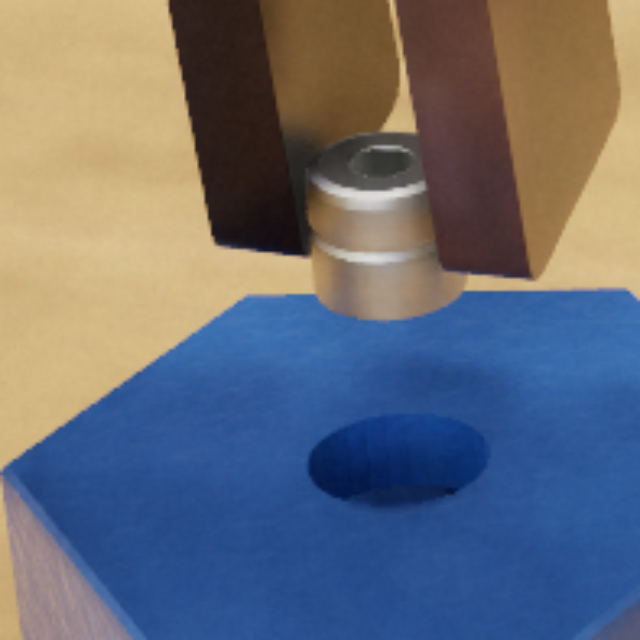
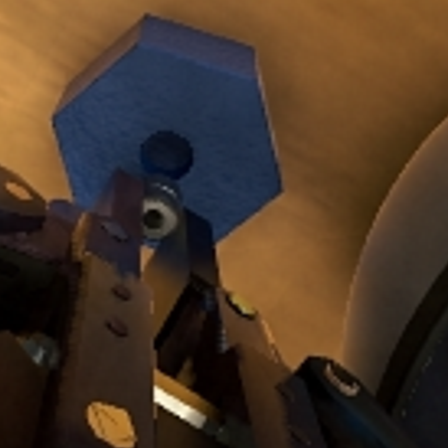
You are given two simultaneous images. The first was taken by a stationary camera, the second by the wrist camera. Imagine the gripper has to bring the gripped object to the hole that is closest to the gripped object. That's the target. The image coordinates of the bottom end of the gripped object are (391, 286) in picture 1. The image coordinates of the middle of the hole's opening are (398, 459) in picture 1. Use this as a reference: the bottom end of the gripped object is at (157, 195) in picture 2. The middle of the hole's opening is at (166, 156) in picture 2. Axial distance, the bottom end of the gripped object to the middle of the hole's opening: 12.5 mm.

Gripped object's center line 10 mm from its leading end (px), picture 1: (381, 162)
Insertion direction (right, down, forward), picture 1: [0.12, 0.86, 0.50]
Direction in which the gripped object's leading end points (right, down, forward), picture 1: [0.10, 0.86, 0.50]
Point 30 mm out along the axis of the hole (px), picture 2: (156, 226)
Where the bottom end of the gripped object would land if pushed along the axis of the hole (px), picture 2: (162, 168)
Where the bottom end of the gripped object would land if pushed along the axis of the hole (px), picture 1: (405, 436)
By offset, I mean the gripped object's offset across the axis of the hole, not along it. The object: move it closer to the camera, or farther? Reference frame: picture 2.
Closer
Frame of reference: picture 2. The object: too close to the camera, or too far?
Too far
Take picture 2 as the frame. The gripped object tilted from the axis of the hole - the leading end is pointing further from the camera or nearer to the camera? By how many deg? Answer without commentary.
0 degrees
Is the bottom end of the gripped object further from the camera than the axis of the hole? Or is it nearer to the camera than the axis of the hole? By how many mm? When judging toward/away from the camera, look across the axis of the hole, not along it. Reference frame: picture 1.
3.3 mm further
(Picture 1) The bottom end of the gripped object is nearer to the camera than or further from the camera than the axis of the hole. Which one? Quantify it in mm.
3.3 mm further
